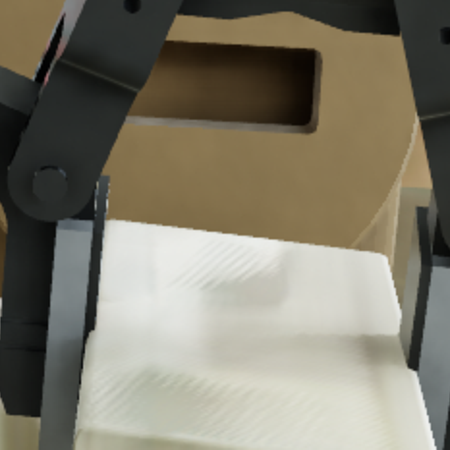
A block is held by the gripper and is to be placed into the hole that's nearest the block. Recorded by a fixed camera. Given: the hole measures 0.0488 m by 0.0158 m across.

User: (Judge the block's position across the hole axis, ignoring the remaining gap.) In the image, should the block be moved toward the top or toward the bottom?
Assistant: Top
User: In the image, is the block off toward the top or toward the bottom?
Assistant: Bottom
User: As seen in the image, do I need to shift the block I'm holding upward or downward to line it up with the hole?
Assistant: upward
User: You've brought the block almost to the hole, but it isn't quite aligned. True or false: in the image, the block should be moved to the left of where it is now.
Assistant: True
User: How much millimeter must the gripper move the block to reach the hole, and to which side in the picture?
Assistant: 4.9 mm to the left
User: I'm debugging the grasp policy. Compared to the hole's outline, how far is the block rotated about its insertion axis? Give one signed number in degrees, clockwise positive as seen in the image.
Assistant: 3.7°
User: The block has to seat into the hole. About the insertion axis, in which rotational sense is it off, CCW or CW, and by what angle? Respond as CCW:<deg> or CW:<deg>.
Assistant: CW:3.7
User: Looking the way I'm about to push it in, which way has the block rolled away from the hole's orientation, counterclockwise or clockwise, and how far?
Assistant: Clockwise, 3.7°.
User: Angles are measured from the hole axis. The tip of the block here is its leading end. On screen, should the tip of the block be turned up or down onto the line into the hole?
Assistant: down
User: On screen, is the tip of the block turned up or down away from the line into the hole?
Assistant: up
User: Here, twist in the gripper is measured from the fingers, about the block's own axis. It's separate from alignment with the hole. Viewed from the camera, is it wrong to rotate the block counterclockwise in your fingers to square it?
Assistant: No
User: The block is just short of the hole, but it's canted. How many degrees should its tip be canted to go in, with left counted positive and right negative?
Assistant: +2.6°
